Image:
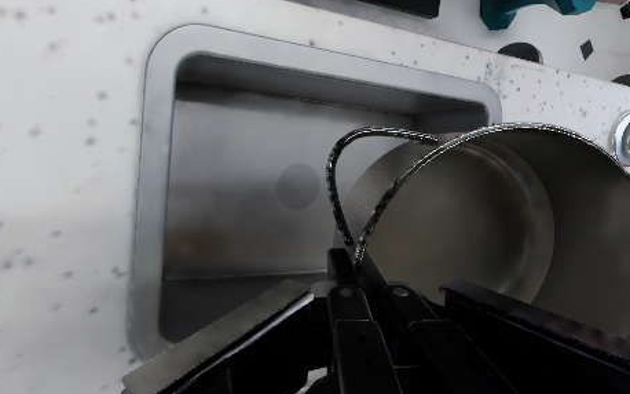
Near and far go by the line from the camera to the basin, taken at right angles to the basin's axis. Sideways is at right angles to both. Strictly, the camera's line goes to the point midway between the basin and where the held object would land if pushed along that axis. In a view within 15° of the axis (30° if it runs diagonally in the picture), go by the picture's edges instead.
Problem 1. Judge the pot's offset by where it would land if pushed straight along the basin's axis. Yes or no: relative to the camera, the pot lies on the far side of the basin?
Yes
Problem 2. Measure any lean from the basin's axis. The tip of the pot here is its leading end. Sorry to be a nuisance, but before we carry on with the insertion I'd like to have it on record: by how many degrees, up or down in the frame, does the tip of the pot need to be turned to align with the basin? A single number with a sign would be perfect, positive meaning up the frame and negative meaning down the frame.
-5.6°
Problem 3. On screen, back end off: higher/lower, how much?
Lower, 5.6°
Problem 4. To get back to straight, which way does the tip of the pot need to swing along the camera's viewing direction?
Toward the camera
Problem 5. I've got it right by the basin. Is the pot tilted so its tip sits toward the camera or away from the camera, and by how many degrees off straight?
Tip away from the camera, 16.8°
